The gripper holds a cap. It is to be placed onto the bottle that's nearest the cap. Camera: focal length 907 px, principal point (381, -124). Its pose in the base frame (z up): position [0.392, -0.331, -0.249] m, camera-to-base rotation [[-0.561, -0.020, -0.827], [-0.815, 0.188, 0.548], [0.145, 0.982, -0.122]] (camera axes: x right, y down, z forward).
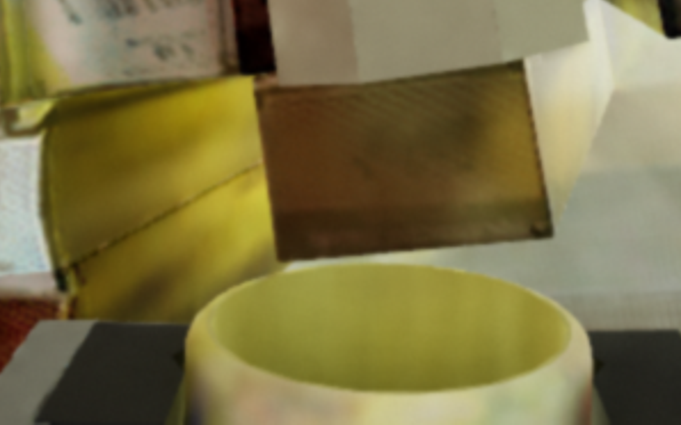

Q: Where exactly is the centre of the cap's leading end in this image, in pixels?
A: (388, 316)

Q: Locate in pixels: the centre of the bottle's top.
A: (433, 58)

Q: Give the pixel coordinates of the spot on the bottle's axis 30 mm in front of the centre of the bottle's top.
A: (487, 409)

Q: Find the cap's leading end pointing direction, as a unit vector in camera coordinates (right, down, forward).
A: [0.02, -0.99, 0.13]

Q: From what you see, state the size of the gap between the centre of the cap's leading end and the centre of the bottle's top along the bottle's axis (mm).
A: 21 mm

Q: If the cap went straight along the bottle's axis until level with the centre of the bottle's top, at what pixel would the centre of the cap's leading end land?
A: (354, 71)

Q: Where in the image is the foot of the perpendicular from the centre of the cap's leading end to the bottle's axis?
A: (470, 297)

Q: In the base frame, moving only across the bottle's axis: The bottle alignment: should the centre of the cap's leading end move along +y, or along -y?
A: -y

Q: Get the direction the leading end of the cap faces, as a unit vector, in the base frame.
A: [-0.10, -0.13, -0.99]

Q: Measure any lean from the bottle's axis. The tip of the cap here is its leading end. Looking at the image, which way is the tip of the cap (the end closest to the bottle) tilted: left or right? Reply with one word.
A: right

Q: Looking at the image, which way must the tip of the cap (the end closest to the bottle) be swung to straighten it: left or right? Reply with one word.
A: left

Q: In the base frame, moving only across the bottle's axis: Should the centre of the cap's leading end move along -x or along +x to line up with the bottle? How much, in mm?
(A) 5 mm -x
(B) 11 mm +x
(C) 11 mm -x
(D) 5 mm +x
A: A

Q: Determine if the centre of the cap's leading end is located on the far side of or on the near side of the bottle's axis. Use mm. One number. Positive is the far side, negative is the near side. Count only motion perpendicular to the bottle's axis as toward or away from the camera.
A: -1

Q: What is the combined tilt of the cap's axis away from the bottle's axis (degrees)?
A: 10°
